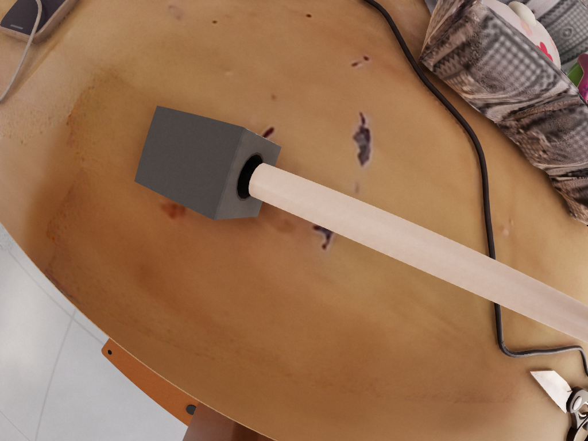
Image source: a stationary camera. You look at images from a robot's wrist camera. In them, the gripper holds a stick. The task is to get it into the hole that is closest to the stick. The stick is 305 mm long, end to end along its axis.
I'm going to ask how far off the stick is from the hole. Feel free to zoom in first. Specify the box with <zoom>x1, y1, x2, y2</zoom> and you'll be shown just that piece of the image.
<zoom>210, 70, 360, 220</zoom>
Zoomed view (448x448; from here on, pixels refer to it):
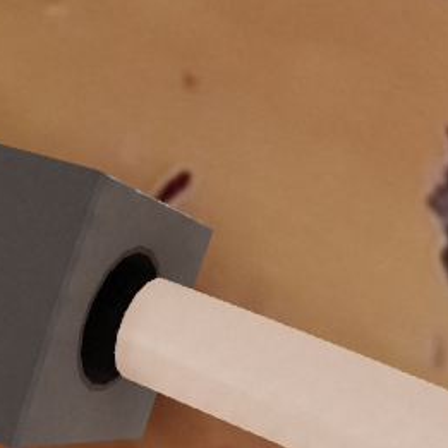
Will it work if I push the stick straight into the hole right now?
Yes. It's lined up and straight, so slide it straight in.
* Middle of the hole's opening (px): (120, 319)
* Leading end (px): (143, 327)
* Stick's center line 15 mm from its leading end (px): (276, 376)
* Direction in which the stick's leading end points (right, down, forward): [-0.89, -0.36, 0.28]
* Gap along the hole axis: 3 mm
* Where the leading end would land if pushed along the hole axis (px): (121, 319)
